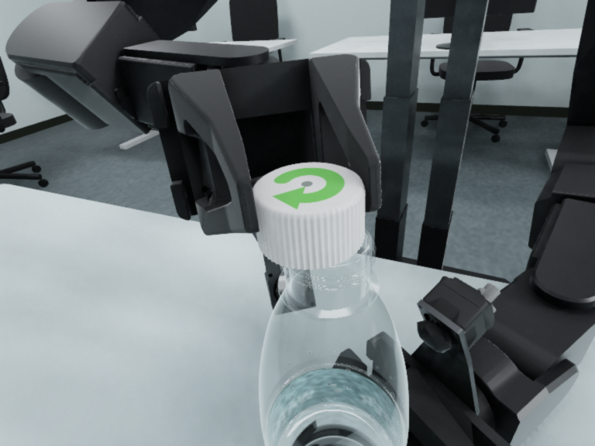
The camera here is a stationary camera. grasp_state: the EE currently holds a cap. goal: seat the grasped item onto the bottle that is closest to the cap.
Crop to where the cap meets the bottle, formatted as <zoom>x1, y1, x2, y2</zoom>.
<zoom>220, 80, 450, 310</zoom>
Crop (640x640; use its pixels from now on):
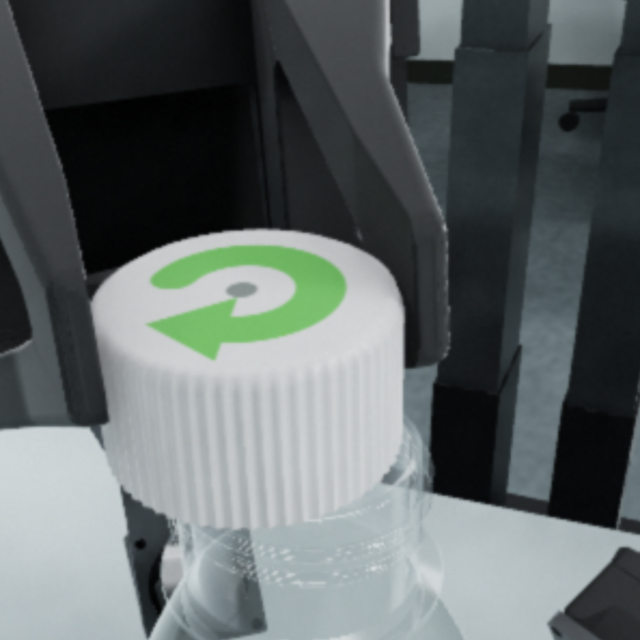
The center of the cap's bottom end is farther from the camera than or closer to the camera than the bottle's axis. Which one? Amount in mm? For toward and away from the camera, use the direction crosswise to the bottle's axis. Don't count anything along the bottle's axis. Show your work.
Leading end at (252, 431), bottle at (295, 443)
Gap along the axis ≈ 2.0 mm
Pushed straight on, it lands at (253, 446)
Its miss has a component of 1.2 px closer to the camera
Scale that way ≈ 5.34 px/mm
Offset = 1.2 / 5.34 = 0.2 mm
So: Closer, 0.2 mm
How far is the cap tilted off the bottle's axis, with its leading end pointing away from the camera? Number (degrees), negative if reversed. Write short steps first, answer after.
Leading end at (252, 431)
10 mm back along its center line: (246, 351)
If it were straight, that would be at (247, 350)
The difference has a component of 1.2 px closer to the camera
At about 4.89 px/mm, that's 1.2 / 4.89 = 0.2 mm
Its top leans asin(0.2 / 10) = 1° that way, so its leading end points farther from the camera
So: 1
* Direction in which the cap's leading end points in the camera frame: [0.08, 0.83, 0.55]
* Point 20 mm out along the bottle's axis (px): (289, 275)
